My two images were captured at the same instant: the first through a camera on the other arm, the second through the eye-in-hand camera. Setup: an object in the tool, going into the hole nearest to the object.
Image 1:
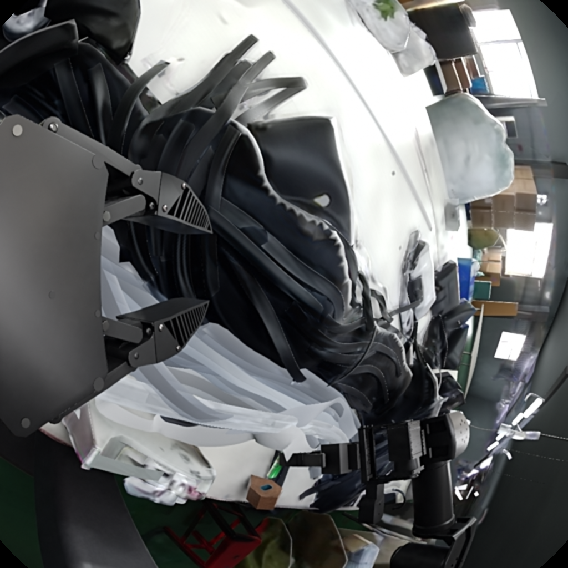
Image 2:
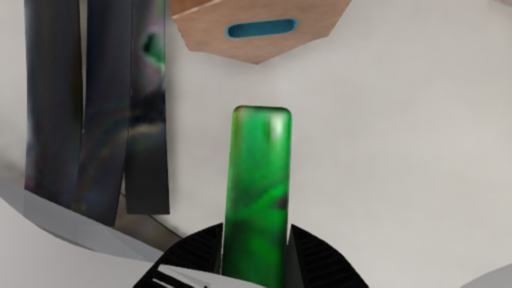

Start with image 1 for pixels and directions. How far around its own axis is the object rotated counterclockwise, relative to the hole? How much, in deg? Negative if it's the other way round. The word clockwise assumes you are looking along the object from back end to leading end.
6

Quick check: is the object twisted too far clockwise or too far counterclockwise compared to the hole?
counterclockwise

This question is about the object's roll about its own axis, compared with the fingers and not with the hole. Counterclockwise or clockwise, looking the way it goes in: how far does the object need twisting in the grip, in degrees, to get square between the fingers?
clockwise, 7 degrees

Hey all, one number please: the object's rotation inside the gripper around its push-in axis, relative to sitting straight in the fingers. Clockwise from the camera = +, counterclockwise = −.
-7°

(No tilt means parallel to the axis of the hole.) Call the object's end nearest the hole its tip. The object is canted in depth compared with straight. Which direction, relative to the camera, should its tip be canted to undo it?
Away from the camera

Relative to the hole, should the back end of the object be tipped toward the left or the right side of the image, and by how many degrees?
Toward the left side, 11 degrees

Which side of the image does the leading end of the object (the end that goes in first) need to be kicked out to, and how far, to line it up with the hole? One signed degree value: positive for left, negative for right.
-11°

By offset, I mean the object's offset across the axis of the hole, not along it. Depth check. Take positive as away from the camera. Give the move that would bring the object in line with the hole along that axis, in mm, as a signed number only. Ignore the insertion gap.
-2.5

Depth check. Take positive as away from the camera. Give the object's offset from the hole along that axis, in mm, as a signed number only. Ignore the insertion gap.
+2.5
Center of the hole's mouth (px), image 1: [266, 487]
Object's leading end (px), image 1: [271, 476]
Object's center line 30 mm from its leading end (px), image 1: [277, 466]
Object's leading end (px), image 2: [262, 107]
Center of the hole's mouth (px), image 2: [261, 28]
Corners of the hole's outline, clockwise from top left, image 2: [227, 25], [297, 18], [292, 32], [228, 38]
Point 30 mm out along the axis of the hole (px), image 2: [270, 104]
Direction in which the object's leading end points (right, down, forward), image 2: [0.07, -0.99, 0.14]
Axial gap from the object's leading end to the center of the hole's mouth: 30.7 mm
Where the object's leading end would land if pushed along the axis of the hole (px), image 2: [253, 29]
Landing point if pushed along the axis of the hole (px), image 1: [267, 487]
